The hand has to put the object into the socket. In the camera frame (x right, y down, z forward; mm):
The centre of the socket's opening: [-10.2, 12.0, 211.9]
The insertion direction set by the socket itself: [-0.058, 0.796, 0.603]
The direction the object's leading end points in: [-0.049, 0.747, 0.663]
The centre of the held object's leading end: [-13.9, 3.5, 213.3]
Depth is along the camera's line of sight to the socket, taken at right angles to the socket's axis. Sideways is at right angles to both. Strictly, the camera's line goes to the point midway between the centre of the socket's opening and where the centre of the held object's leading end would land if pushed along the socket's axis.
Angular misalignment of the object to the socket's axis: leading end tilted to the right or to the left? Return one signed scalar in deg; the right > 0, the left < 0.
1
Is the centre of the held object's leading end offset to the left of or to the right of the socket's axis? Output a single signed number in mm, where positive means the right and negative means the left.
-4
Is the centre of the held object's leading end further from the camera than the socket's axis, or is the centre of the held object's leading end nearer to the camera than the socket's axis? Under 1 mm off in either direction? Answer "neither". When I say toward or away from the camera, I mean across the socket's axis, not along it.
further
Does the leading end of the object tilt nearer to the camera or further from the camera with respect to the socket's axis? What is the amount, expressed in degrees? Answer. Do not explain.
further, 4°
